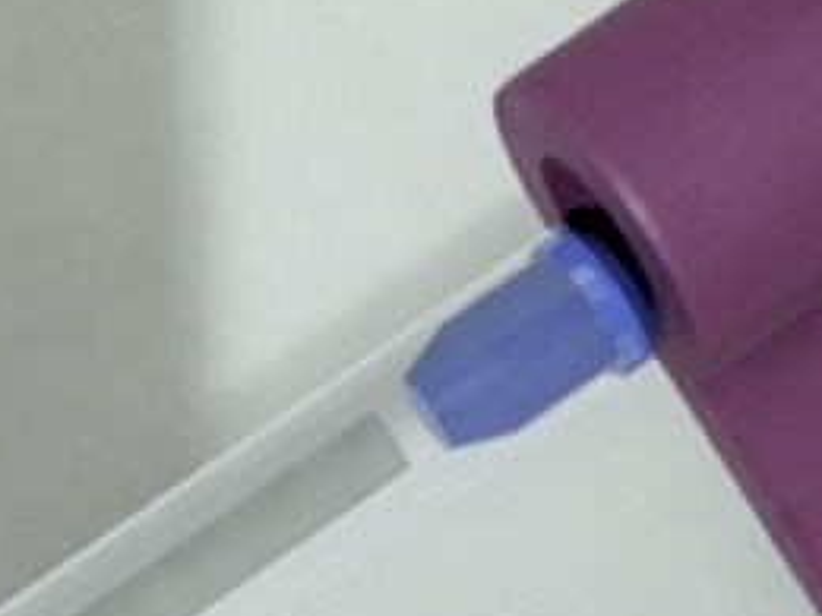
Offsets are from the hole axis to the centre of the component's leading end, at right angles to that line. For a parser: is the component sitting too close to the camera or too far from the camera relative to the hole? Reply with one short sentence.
It is too close to the camera.

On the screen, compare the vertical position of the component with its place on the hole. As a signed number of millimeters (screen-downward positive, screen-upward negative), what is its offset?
+2.4 mm

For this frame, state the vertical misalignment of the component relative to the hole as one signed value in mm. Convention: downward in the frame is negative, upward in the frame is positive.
-2.4 mm

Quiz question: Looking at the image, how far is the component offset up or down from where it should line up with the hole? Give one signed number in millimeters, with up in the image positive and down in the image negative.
-2.4 mm
